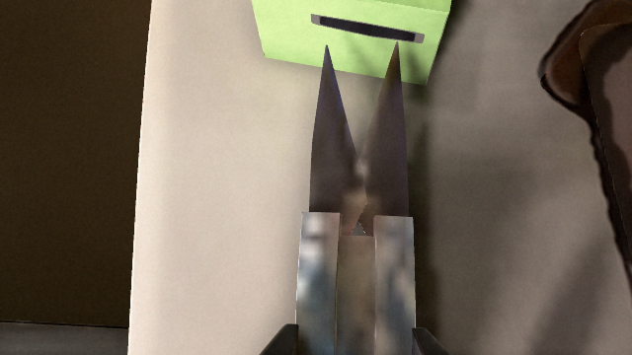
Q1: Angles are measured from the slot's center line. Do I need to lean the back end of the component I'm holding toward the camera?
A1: Yes.
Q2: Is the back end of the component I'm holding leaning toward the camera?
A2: No.
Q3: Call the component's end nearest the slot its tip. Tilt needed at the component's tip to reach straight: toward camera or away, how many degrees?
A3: Away, 7°
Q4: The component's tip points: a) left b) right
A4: a
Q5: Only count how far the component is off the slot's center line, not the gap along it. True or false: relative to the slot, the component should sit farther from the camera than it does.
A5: True
